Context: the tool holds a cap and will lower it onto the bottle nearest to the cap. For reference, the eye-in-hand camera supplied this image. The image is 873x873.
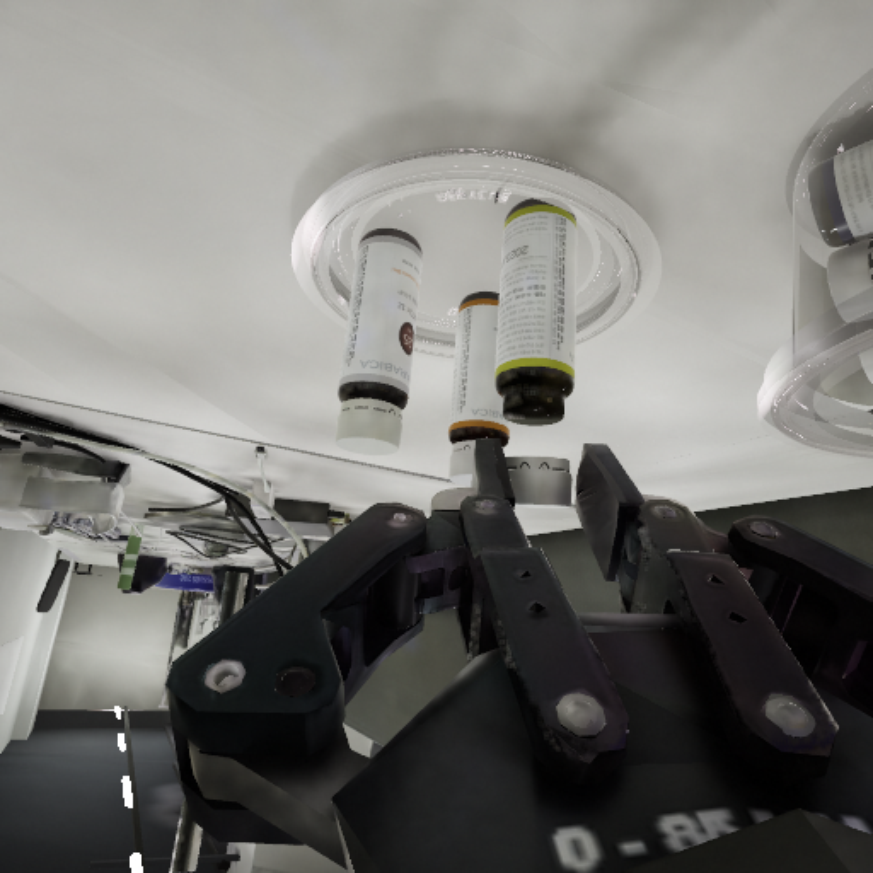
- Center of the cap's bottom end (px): (533, 459)
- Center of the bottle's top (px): (533, 416)
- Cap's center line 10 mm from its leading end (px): (533, 494)
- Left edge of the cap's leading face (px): (498, 459)
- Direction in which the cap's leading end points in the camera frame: [0.04, -0.99, 0.14]
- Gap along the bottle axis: 13.6 mm
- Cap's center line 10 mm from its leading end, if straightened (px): (532, 493)
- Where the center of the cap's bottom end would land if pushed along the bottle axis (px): (535, 416)

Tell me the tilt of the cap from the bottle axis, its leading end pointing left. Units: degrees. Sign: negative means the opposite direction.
+1

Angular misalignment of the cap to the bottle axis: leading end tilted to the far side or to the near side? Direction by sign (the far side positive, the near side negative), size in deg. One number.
-10
